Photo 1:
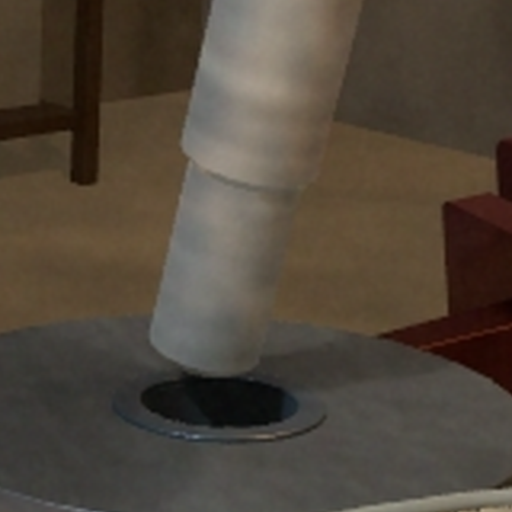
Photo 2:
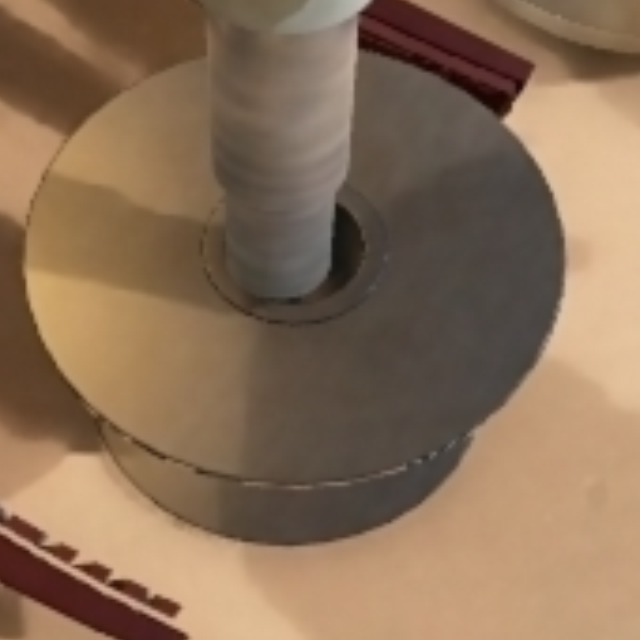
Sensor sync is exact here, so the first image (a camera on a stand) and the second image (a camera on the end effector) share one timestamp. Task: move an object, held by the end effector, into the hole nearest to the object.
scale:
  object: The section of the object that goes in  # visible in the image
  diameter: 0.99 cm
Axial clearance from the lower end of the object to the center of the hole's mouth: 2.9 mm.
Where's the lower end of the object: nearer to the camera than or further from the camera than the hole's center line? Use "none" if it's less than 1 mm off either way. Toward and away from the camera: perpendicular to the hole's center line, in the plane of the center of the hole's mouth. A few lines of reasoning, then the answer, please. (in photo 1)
Photo 1: leading end at (202,356), hole at (219,400)
Photo 2: leading end at (278,265), hole at (294,245)
Let g be the gap along the axis, d the offset away from photo 1's camera, and s the offset to the right in photo 1
s ≈ -1.8 mm
In photo 1 it looks 3.9 mm out along the axis: 0.95 g + 0.32 d = 3.9
In photo 2 it looks -1.5 mm across the axis (right is positive): -0.76 d - 0.65 s = -1.5
Solving: g = 2.9 mm, d = 3.5 mm
Answer: Further
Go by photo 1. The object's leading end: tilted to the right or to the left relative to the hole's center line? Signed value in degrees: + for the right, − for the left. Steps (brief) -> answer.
Leading end at (202,356)
30 mm back along its center line: (279,35)
If it were straight, that would be at (220,15)
The difference has a component of 60.4 px to the right
At about 12.06 px/mm, that's 60.4 / 12.06 = 5.0 mm
Its upper end leans asin(5.0 / 30) = 10° that way, so its leading end points to the left
Answer: -10
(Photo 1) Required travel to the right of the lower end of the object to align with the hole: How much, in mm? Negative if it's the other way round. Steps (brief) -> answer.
Leading end at (202,356), hole at (219,400)
Gap along the axis ≈ 2.9 mm
Pushed straight in, it lands at (200,387)
Its miss has a component of 19.9 px to the left
Scale that way ≈ 11.39 px/mm
Offset = 19.9 / 11.39 = 1.7 mm
Answer: 1.7
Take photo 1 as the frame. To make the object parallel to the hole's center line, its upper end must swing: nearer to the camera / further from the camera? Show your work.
If it were straight, the object would be seen about 72° from end-on
It's seen about 65° from end-on
Its upper end leans 72 - 65 = 7° nearer to the camera, so its leading end points further from the camera
Answer: Further
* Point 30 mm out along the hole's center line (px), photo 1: (238,58)
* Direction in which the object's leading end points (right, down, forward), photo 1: [-0.24, 0.87, 0.44]
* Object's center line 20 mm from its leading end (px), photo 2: (280,156)
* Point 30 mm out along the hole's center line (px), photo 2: (299,128)
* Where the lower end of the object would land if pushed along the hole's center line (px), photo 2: (278,274)
